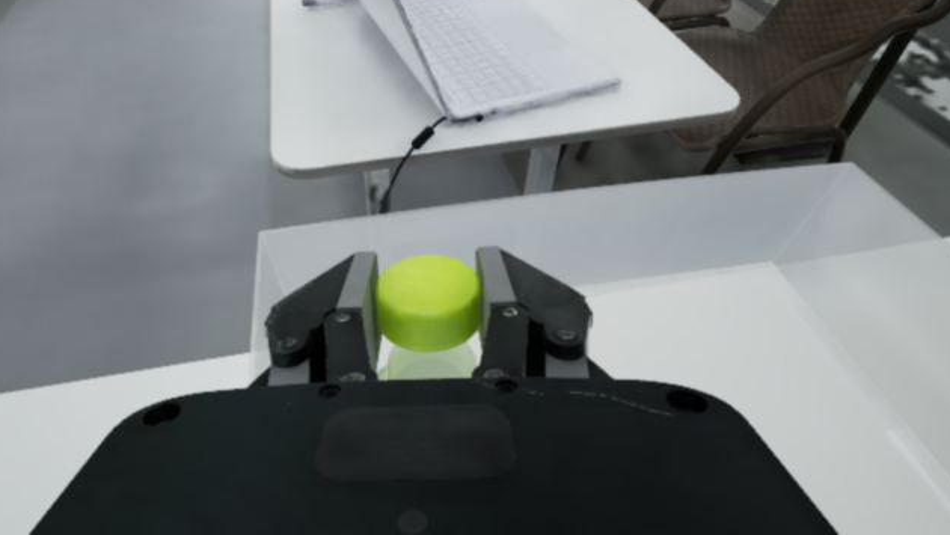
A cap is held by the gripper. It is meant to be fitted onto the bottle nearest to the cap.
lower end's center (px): (429, 316)
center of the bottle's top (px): (432, 364)
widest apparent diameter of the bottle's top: 90 px
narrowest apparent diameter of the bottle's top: 80 px
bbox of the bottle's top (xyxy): [388, 326, 477, 407]
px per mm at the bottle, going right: 3.5
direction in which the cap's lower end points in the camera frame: [0.07, 0.88, 0.47]
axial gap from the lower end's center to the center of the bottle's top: 7.6 mm
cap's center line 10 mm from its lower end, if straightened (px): (429, 294)

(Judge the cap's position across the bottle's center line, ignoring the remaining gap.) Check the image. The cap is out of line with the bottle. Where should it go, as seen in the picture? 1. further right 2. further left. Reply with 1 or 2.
1

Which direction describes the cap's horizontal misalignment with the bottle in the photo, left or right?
Left

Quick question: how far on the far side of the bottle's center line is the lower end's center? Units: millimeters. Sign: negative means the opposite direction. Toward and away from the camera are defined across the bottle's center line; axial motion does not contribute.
11.2

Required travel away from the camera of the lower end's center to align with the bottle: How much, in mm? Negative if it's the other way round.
-11.2

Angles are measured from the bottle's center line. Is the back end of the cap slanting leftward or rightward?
It slants leftward.

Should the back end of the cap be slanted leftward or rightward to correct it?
It should be slanted rightward.

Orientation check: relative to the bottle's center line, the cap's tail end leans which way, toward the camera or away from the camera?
away
